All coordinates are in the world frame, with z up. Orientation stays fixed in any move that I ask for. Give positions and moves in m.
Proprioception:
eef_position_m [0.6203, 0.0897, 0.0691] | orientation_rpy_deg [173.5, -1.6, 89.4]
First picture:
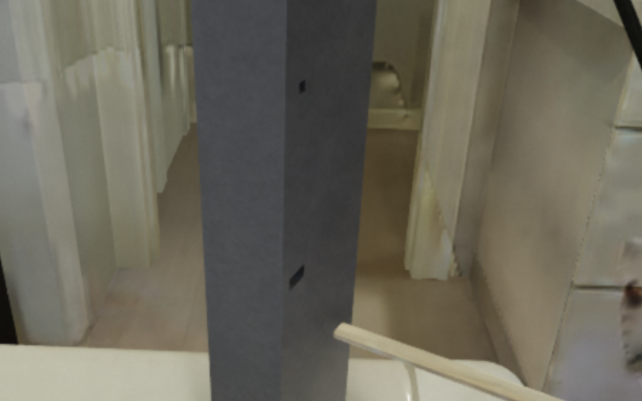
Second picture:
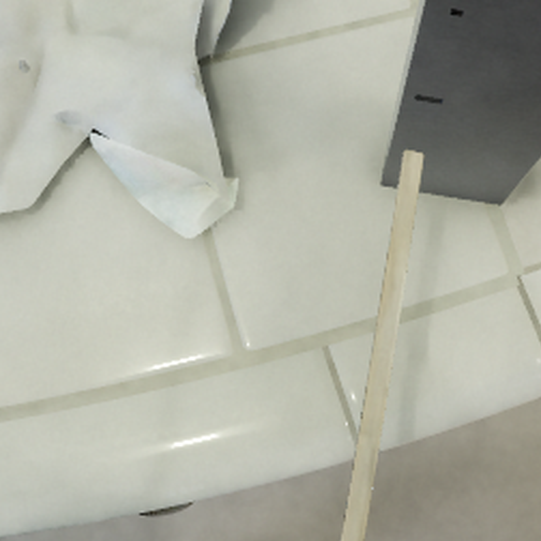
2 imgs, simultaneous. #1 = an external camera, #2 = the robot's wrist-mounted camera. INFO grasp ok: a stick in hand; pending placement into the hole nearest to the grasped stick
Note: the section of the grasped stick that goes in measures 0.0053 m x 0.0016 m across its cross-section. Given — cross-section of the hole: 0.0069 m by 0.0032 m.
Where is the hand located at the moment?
[0.6203, 0.0897, 0.0691]
